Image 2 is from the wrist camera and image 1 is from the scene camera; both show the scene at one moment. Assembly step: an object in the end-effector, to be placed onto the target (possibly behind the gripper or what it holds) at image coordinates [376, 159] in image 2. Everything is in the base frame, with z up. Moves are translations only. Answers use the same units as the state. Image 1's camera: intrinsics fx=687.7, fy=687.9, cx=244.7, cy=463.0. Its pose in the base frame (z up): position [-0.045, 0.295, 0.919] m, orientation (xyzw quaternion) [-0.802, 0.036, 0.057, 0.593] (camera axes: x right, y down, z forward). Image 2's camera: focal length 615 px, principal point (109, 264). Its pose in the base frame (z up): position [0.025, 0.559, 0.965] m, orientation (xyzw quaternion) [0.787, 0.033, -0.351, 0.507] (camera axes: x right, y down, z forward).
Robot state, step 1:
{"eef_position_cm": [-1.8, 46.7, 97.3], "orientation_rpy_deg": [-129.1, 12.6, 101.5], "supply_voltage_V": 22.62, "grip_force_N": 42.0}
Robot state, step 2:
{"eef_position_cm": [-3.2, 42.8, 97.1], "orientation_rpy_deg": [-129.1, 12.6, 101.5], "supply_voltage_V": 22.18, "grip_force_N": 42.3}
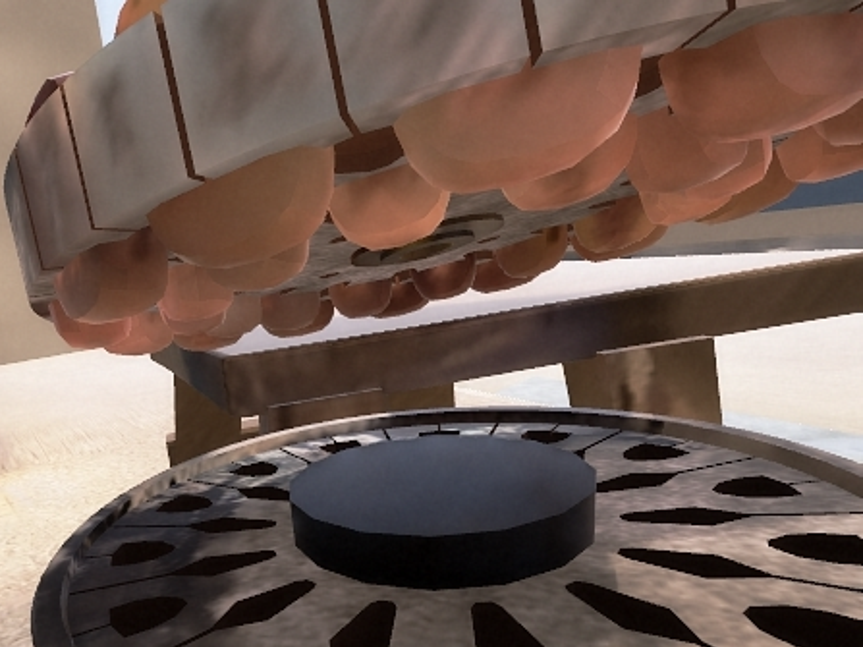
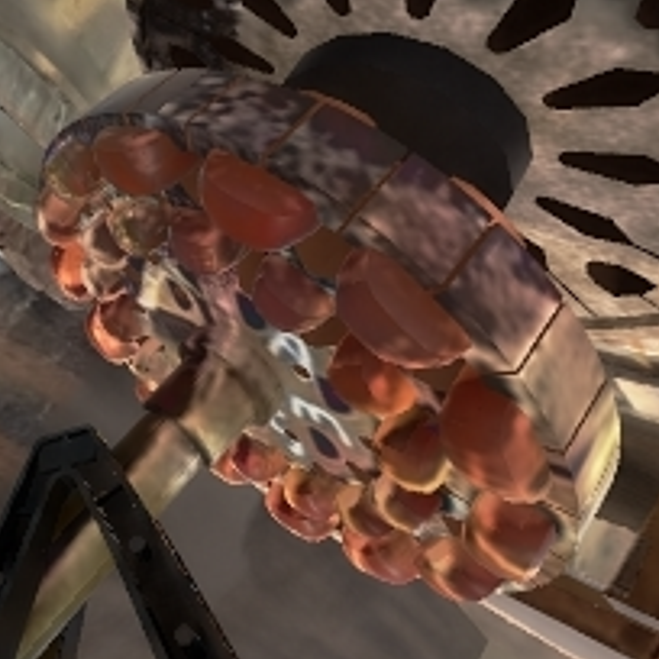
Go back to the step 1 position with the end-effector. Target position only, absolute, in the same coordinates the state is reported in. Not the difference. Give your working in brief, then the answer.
Now at [-3.2, 42.8, 97.1]
Move by [1.4, 3.9, 0.2]
x: -3.2 + 1.4 = -1.8
y: 42.8 + 3.9 = 46.7
z: 97.1 + 0.2 = 97.3
Answer: [-1.8, 46.7, 97.3]
